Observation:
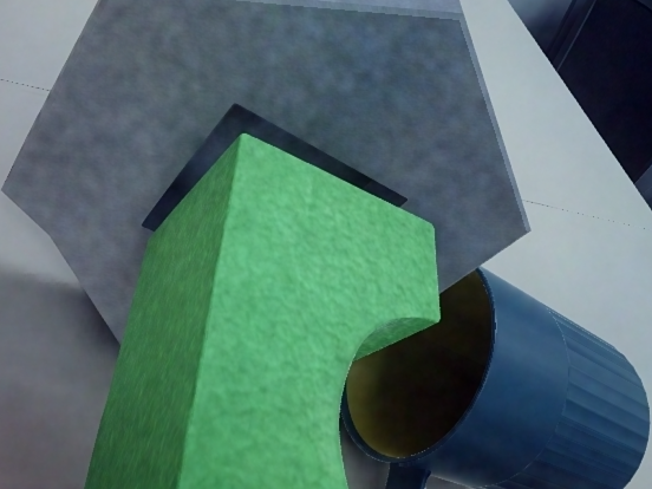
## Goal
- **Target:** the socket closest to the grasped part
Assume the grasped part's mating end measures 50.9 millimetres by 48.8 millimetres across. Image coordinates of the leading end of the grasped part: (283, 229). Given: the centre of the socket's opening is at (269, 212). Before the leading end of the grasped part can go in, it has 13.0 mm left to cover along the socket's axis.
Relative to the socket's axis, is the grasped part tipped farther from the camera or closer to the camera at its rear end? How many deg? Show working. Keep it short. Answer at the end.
If it were straight, the grasped part would be seen about 47° from end-on
It's seen about 56° from end-on
Its rear end leans 56 - 47 = 9° farther from the camera, so its leading end points closer to the camera
Final answer: 9° farther
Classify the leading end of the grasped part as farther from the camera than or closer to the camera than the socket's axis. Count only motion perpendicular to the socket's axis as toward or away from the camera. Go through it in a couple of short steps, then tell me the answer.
Leading end at (283, 229), socket at (269, 212)
Gap along the axis ≈ 13.0 mm
Pushed straight in, it lands at (285, 191)
Its miss has a component of 21.9 px closer to the camera
Scale that way ≈ 2.76 px/mm
Offset = 21.9 / 2.76 = 7.9 mm
Final answer: closer
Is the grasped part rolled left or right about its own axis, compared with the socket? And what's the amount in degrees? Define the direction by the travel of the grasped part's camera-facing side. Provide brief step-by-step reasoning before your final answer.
Across its leading end, its midline runs from (188, 187) to (367, 266)
Matched to the socket, that would run from (190, 186) to (365, 267)
So it's rolled about 2° left
Final answer: 2° left
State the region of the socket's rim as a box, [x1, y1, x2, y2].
[138, 102, 408, 294]
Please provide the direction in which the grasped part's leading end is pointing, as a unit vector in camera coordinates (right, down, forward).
[0.10, -0.80, 0.59]
